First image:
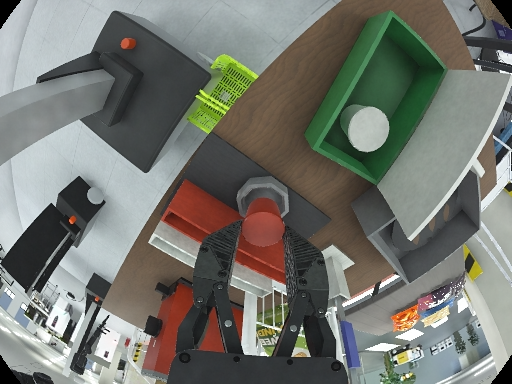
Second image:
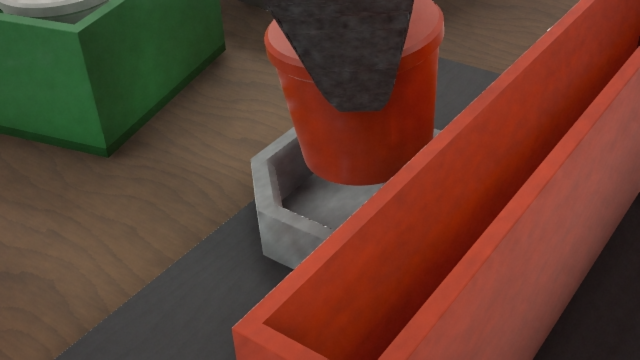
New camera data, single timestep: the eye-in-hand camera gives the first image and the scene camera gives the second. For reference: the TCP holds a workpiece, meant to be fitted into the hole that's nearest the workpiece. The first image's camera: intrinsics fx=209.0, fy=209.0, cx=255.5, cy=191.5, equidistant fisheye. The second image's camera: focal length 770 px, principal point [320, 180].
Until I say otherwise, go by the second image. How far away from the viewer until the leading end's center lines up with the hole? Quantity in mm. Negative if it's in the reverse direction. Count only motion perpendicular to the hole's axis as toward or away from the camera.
-0.4
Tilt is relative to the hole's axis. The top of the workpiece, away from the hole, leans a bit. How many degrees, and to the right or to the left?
5° to the left
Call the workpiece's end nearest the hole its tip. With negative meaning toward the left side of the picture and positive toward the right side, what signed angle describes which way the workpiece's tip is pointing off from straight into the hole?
+5°
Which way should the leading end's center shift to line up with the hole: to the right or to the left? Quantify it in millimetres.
left, 1.7 mm
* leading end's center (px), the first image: [263, 210]
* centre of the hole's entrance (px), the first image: [263, 205]
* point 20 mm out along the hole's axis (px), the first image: [263, 217]
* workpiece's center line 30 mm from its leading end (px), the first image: [263, 228]
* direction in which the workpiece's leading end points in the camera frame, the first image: [0.04, -0.47, 0.88]
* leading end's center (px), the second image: [367, 147]
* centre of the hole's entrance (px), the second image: [360, 169]
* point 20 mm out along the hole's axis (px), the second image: [360, 100]
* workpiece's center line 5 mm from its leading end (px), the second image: [365, 130]
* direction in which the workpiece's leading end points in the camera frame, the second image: [0.14, 0.80, 0.59]
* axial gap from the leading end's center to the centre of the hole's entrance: 6.5 mm
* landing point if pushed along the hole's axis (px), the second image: [367, 168]
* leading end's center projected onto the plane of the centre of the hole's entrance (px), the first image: [263, 206]
